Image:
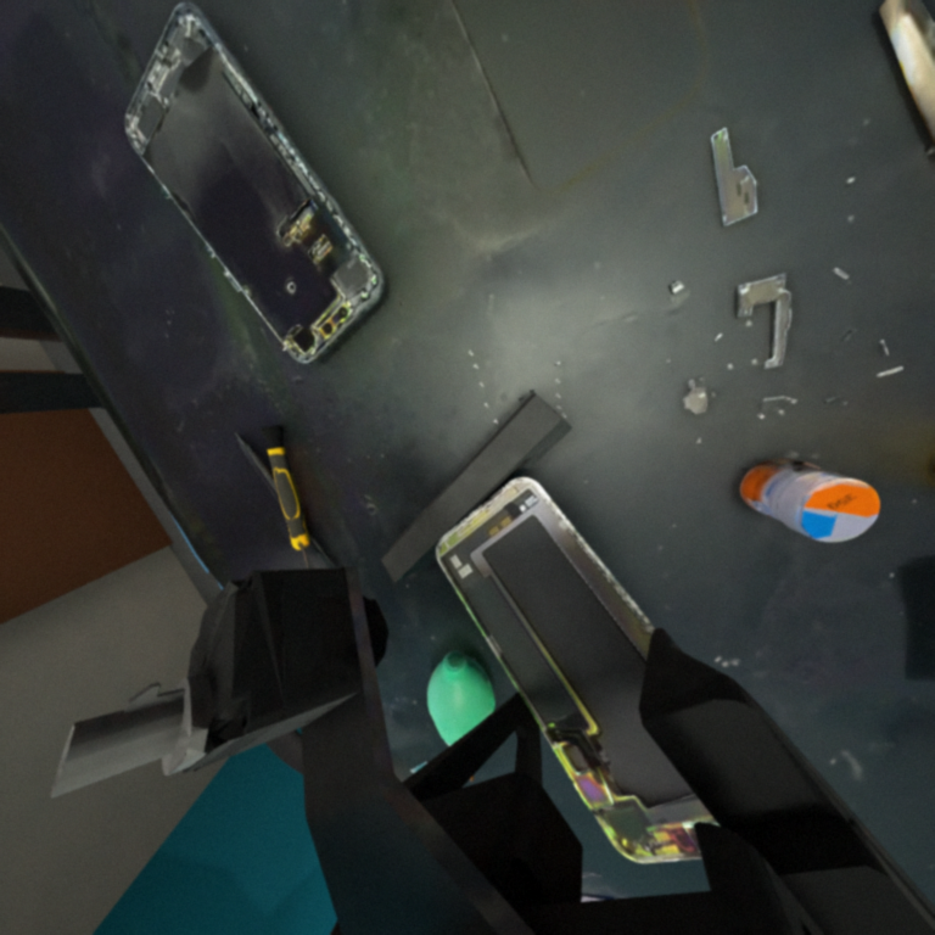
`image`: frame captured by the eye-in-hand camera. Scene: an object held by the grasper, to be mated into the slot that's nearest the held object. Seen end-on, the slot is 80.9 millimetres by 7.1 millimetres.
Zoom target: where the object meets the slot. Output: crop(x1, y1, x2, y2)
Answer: crop(280, 395, 820, 935)
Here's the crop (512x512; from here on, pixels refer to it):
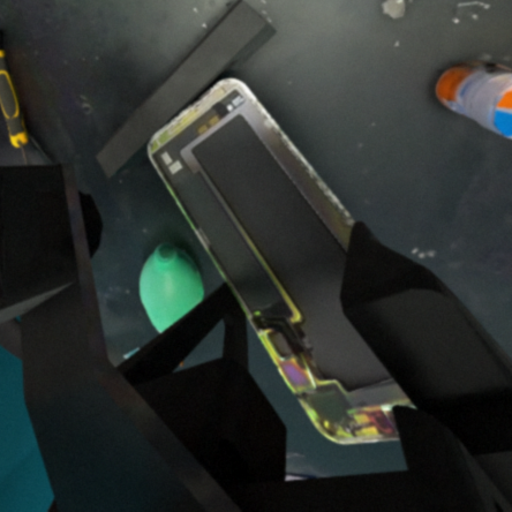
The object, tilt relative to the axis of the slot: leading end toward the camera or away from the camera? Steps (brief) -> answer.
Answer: If it were straight, the object would be seen about 78° from end-on
It's seen about 81° from end-on
Its rear end leans 81 - 78 = 3° away from the camera, so its leading end points toward the camera
=> Toward
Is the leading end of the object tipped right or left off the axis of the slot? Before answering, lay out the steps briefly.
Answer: Leading end at (183, 109)
50 mm back along its center line: (235, 186)
If it were straight, that would be at (240, 184)
The difference has a component of 6.1 px left
At about 1.89 px/mm, that's 6.1 / 1.89 = 3.2 mm
Its rear end leans asin(3.2 / 50) = 4° that way, so its leading end points right
=> Right
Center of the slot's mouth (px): (190, 104)
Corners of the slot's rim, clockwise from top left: (148, 143), (235, 59), (238, 59), (154, 140)
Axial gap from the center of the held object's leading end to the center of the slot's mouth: 2.1 mm
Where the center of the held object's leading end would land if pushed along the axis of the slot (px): (181, 106)
